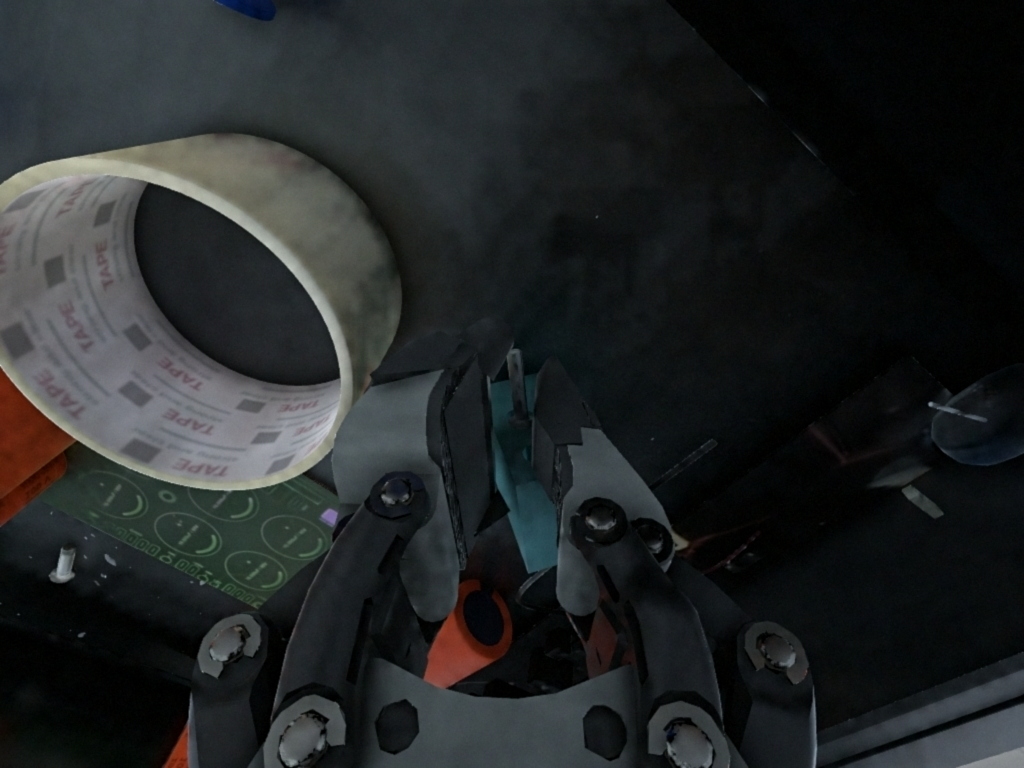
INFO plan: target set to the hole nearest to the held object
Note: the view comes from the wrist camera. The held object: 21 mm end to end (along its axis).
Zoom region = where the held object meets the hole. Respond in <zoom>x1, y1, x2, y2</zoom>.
<zoom>460, 320, 620, 480</zoom>
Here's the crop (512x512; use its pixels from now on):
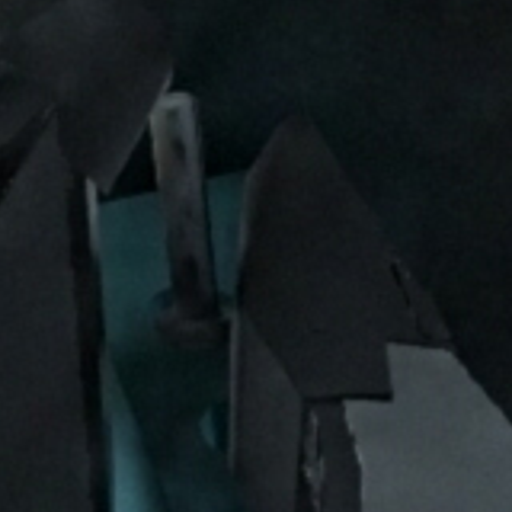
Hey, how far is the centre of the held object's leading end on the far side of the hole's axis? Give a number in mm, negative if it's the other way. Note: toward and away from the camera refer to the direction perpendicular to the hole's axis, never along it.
4.7
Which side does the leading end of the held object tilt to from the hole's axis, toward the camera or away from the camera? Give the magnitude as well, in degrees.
toward, 17.4 degrees
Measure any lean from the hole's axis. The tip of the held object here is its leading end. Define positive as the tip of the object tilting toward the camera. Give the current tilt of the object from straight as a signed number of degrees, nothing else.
17.4
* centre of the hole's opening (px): [252, 428]
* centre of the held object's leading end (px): [199, 335]
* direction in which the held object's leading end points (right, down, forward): [0.11, 0.96, 0.24]
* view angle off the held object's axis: 71.0 degrees
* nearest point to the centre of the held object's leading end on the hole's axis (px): [245, 364]
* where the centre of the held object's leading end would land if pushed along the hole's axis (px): [207, 398]
